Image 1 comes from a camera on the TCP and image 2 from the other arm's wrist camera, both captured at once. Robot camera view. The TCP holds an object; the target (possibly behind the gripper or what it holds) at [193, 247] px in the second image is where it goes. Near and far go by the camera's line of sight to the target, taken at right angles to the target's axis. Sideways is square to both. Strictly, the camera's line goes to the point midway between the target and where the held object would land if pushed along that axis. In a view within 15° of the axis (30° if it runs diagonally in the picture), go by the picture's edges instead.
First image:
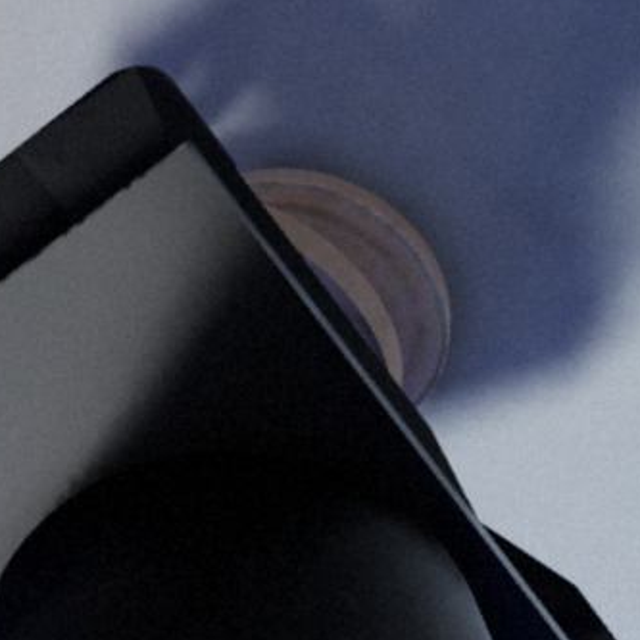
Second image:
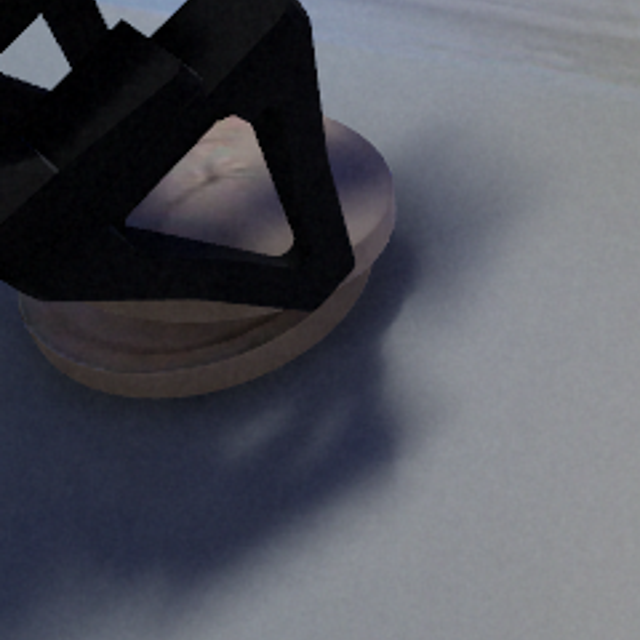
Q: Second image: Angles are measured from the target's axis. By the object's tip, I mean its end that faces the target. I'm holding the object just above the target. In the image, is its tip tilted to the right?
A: No
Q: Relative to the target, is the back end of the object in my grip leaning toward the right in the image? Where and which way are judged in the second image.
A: Yes
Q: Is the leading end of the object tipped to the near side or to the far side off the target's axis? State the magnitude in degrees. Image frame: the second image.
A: Near side, 3.6°
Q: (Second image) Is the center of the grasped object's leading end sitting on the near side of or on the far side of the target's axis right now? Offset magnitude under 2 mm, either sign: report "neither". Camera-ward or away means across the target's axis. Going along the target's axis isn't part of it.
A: Near side
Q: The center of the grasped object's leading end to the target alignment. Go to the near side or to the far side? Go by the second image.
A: Far side
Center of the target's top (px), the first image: [287, 323]
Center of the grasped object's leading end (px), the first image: [244, 330]
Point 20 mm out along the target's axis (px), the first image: [268, 369]
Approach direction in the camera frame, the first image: [0.30, -0.41, 0.86]
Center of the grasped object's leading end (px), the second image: [214, 218]
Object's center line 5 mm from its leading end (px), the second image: [211, 199]
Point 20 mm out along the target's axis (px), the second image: [160, 181]
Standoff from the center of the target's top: 10 mm
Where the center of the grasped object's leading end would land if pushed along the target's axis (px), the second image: [229, 250]
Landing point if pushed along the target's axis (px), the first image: [255, 309]
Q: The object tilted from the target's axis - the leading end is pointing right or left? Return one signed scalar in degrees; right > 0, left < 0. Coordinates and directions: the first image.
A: 7.2
